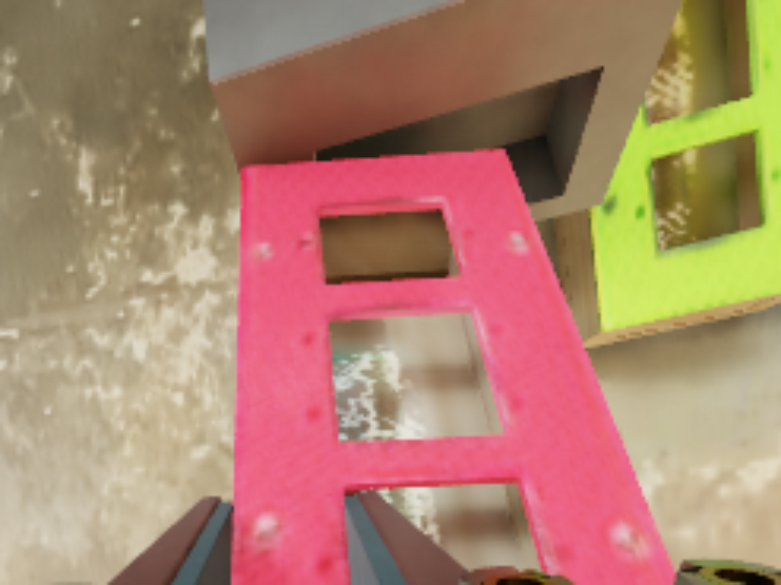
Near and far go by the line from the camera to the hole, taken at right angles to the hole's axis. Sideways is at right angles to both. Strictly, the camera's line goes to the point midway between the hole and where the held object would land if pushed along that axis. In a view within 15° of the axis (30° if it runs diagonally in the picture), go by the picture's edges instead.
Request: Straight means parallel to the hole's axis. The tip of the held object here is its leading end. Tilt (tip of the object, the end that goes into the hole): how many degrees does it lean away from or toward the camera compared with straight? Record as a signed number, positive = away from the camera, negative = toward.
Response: 12°

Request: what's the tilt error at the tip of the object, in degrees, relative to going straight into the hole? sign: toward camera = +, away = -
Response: -12°

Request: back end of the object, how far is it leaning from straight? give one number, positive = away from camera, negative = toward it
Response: -12°

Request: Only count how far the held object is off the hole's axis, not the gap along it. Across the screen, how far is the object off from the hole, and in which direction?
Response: 27.7 mm to the left

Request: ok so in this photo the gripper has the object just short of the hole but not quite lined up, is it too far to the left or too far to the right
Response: too far to the left

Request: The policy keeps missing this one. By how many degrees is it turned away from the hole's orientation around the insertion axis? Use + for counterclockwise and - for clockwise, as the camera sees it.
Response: -11°

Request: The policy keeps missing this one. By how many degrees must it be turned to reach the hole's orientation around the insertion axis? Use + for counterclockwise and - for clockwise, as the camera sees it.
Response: 11°
